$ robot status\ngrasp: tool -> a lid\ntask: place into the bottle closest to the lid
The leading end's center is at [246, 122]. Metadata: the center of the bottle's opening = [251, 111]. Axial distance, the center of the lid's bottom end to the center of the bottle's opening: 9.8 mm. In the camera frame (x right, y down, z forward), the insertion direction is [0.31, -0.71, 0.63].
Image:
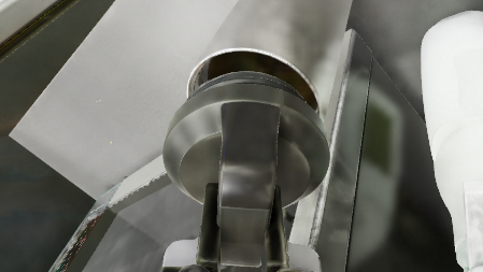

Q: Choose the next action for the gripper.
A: Tilt the lid's tail end 14° left and 4° to the far side, pivoting on its leading end. Then slide it straight in.
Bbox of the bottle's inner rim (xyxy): [188, 51, 318, 158]
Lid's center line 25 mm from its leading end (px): [245, 158]
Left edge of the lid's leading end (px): [186, 106]
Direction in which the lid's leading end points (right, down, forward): [0.06, -0.74, 0.67]
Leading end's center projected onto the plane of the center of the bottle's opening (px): [251, 110]
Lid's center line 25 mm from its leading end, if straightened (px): [231, 156]
